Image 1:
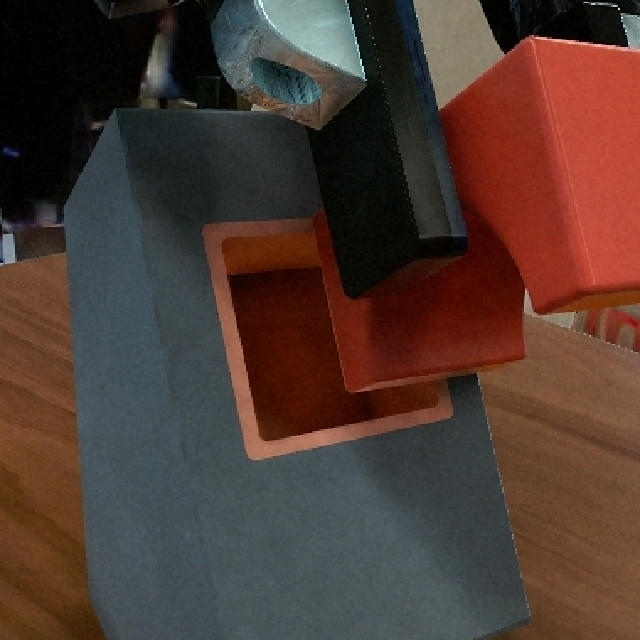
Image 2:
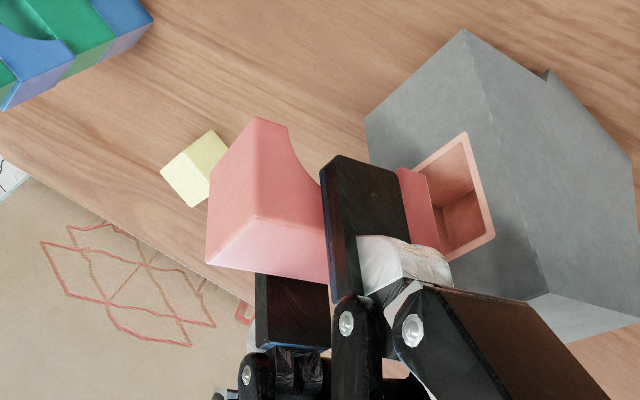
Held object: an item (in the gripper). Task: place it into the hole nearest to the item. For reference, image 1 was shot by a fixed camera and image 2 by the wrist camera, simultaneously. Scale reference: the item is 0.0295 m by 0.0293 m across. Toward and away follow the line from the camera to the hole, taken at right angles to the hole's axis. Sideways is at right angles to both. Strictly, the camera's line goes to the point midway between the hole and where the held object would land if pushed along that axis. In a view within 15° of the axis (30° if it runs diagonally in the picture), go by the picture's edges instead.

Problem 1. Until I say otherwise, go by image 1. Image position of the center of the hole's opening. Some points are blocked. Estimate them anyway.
(336, 326)
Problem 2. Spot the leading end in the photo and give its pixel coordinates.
(406, 297)
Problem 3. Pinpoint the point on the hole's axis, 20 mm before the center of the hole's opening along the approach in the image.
(392, 297)
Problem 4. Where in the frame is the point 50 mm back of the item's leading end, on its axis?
(598, 193)
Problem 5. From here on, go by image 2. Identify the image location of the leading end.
(402, 235)
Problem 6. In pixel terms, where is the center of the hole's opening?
(433, 209)
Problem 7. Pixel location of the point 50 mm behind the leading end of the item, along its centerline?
(262, 199)
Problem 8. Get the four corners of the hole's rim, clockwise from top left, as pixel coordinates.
(391, 190), (461, 140), (487, 233), (405, 275)
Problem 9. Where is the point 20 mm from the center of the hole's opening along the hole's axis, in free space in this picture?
(383, 191)
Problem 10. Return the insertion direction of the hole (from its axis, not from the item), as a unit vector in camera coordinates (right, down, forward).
[0.82, 0.26, 0.51]
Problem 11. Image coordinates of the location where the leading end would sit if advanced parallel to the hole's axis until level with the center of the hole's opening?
(405, 236)
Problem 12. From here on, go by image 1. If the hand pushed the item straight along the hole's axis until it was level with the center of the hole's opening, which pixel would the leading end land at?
(402, 299)
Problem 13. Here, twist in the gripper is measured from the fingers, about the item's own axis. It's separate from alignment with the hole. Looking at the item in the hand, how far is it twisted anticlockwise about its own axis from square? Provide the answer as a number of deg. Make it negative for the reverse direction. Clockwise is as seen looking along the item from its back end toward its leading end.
-1.5
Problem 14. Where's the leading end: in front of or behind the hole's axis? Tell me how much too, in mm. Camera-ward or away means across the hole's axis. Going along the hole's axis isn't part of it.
behind, 13.4 mm
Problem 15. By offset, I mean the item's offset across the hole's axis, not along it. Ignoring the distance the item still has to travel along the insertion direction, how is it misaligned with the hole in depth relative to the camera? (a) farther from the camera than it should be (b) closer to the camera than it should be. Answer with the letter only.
a
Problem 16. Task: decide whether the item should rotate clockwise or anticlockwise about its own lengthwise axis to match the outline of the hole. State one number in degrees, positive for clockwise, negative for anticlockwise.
-1.1
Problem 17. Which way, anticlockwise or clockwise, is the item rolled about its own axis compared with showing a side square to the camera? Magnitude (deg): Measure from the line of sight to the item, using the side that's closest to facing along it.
clockwise, 20.0°
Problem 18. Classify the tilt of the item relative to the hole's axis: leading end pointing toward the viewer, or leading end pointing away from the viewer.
toward
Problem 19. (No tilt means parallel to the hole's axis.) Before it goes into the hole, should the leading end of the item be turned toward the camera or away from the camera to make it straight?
away
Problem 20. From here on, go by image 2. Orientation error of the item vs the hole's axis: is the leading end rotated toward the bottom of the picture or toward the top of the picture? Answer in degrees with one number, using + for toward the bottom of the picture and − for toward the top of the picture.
-1.9
